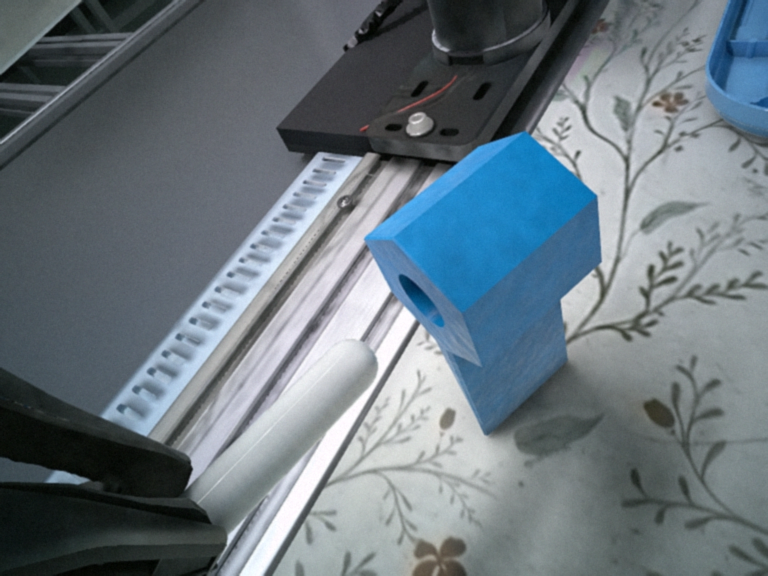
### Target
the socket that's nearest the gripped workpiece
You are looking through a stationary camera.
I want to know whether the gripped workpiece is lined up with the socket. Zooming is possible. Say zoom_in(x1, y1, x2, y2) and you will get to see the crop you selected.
zoom_in(240, 266, 550, 576)
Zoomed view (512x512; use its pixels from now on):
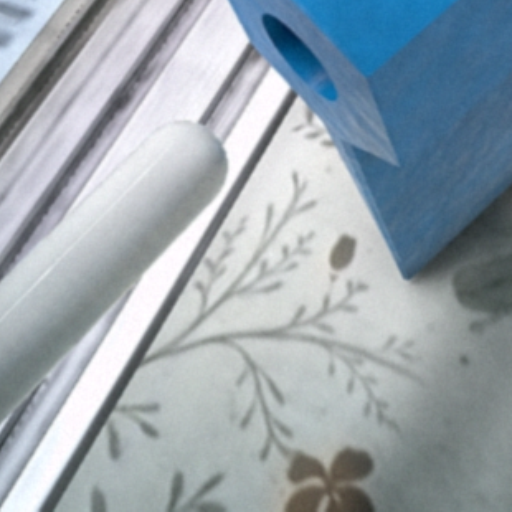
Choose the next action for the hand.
Swing the gripped workpiece's back end 5.1° up in the image and 5.7° toward the camera, pivoting on its leading end. Move the gripped workpiece 2.6 mm away from the camera. Then guide it straight in.
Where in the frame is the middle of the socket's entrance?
(298, 57)
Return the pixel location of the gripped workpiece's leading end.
(215, 133)
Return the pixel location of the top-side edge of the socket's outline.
(262, 14)
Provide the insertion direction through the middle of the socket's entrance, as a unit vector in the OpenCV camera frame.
[0.76, -0.62, 0.19]
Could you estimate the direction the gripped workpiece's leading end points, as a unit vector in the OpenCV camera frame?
[0.70, -0.70, 0.10]
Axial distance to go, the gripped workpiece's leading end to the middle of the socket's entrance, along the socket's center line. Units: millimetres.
17.5 mm
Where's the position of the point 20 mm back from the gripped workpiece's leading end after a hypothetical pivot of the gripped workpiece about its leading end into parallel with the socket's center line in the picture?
(107, 225)
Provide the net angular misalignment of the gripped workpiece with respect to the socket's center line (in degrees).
7.7
